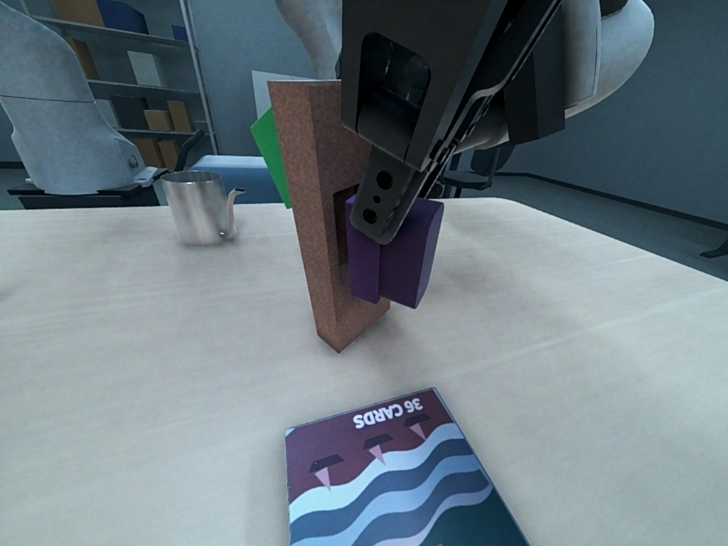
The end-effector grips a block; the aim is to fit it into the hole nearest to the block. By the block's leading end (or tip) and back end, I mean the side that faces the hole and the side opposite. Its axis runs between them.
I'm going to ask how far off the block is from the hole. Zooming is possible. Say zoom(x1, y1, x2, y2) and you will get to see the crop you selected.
zoom(260, 120, 460, 320)
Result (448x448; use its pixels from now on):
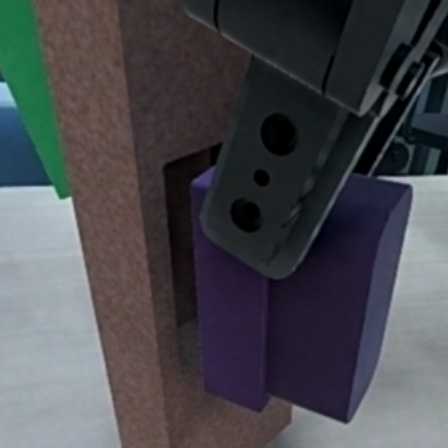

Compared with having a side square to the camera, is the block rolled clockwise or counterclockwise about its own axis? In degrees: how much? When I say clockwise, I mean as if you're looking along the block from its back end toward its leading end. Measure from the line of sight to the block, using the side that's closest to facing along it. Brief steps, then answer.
Across its leading end, its midline runs from [226, 157] to [230, 360]
Square to the camera, that would run from [261, 155] to [197, 383]
So it's rolled about 36° counterclockwise
Answer: Counterclockwise, 36 degrees

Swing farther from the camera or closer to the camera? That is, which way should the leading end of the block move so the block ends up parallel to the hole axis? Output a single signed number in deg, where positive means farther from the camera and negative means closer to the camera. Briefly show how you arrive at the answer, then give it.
If it were straight, the block would be seen about 54° from end-on
It's seen about 65° from end-on
Its back end leans 65 - 54 = 11° farther from the camera, so its leading end points closer to the camera
Answer: 11

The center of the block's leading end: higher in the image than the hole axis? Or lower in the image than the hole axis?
Lower

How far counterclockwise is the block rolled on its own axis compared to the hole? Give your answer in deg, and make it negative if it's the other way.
1

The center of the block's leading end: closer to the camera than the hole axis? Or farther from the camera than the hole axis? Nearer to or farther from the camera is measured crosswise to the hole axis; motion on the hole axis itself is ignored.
Closer

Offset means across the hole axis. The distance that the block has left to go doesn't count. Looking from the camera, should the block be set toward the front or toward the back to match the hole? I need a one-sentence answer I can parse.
It should be set toward the back.

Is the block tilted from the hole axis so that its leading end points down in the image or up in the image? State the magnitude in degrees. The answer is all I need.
Down, 9 degrees

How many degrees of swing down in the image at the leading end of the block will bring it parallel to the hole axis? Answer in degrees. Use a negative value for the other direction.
-9

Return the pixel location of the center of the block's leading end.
[228, 272]

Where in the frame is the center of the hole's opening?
[217, 261]

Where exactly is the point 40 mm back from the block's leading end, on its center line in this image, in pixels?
[376, 314]

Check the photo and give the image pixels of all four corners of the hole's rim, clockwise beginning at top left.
[162, 164], [259, 128], [254, 326], [180, 377]

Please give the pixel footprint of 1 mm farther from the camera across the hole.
2.2

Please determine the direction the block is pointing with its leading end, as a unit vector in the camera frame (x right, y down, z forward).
[-0.88, -0.30, 0.38]

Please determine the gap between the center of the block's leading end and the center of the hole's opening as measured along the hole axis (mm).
6.3 mm

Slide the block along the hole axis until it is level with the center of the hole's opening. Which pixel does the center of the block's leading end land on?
[211, 264]

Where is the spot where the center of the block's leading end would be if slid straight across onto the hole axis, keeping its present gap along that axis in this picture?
[234, 269]

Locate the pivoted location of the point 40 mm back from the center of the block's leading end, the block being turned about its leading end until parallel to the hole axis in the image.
[358, 334]
